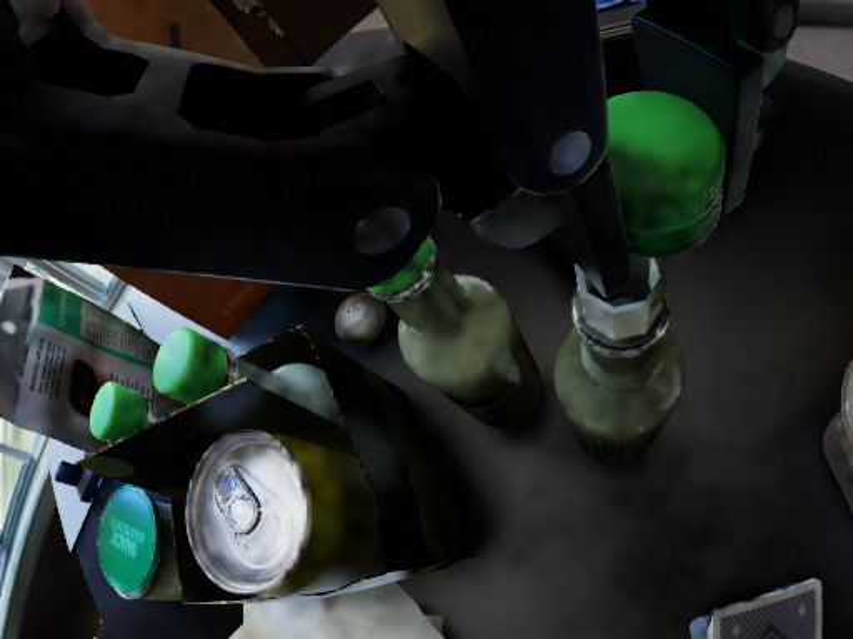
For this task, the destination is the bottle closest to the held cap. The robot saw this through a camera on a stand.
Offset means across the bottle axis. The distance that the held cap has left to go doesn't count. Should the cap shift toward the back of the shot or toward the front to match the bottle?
Toward the front

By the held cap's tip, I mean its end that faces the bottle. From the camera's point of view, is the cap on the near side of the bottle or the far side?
The far side.
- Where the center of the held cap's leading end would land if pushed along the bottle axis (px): (650, 252)

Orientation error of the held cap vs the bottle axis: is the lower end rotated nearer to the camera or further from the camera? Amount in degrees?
Further, 4°

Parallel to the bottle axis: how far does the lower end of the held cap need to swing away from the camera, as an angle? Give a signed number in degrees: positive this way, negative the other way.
-4

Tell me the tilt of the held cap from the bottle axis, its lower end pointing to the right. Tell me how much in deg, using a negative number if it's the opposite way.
4

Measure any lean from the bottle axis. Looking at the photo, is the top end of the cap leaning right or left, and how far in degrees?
Left, 4°
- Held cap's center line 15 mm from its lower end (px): (648, 146)
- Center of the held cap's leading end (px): (653, 201)
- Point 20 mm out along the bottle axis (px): (617, 211)
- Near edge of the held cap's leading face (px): (654, 262)
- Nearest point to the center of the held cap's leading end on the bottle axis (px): (618, 222)
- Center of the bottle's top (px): (620, 270)
